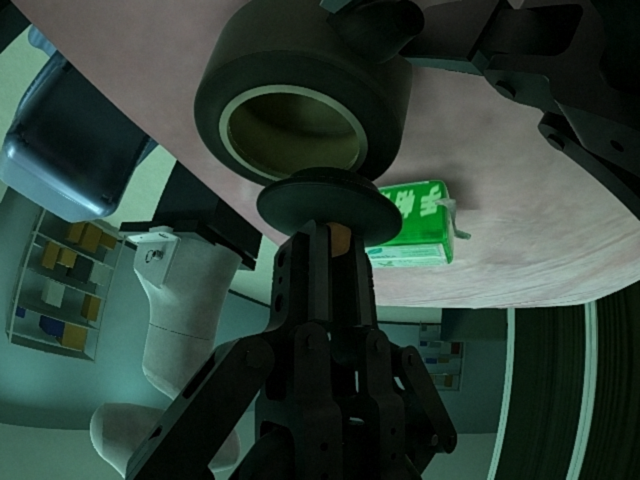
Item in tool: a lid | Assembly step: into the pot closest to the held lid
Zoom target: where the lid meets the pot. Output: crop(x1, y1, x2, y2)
crop(170, 0, 490, 320)
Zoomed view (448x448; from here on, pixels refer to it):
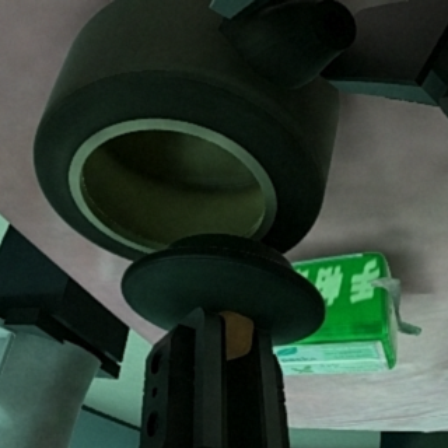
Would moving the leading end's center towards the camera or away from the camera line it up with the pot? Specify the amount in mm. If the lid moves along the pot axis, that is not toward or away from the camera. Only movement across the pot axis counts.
towards, 15.9 mm
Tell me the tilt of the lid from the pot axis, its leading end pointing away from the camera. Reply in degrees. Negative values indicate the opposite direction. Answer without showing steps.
-2
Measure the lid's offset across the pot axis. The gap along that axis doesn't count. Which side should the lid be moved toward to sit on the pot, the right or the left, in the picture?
left
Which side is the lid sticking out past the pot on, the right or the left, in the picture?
right
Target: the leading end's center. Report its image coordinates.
[227, 273]
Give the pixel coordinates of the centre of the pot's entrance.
[169, 202]
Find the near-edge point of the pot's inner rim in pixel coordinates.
[175, 130]
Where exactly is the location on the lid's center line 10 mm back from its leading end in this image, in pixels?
[222, 302]
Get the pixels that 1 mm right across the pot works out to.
3.5
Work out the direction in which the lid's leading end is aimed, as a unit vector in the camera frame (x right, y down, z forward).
[0.16, -0.93, 0.34]
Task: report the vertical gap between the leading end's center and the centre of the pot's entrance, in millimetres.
10.1 mm
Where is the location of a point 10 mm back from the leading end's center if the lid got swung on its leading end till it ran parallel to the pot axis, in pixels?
[223, 301]
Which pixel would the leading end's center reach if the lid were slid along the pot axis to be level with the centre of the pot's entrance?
[231, 246]
